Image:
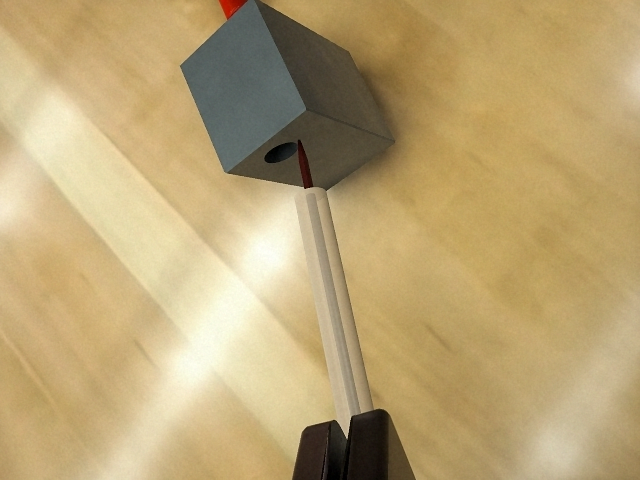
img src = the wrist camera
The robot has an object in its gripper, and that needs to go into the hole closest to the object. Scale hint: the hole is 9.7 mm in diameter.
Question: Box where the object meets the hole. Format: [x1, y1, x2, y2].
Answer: [220, 60, 400, 240]
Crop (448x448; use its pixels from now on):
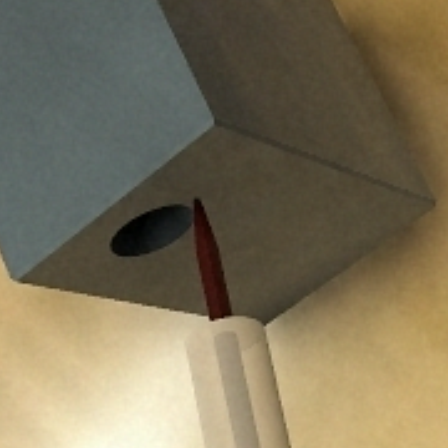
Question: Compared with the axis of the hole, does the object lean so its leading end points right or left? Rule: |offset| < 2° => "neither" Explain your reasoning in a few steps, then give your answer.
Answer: Leading end at (196, 200)
20 mm back along its center line: (232, 373)
If it were straight, that would be at (275, 368)
The difference has a component of 41.4 px left
At about 10.23 px/mm, that's 41.4 / 10.23 = 4.0 mm
Its back end leans asin(4.0 / 20) = 12° that way, so its leading end points right
So: Right
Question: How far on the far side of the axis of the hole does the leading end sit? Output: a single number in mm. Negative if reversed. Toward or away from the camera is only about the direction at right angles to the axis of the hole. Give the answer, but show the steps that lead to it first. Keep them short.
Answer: Leading end at (196, 200), hole at (152, 231)
Gap along the axis ≈ 1.3 mm
Pushed straight in, it lands at (191, 189)
Its miss has a component of 21.5 px to the near side
Scale that way ≈ 4.19 px/mm
Offset = 21.5 / 4.19 = 5.1 mm
So: -5.1
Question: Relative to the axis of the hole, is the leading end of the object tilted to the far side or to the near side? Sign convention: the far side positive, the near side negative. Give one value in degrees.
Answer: 7
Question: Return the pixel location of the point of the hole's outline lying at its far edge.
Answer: (161, 248)
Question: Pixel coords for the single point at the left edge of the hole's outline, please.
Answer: (111, 250)
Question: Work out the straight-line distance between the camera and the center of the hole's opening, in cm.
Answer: 16.5 cm
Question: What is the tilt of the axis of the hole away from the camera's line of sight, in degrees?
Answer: 65
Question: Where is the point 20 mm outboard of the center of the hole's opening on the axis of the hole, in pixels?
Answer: (227, 395)
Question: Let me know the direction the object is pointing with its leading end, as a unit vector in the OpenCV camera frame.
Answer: [-0.19, -0.90, 0.39]
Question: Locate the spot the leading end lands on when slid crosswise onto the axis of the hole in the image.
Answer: (157, 241)
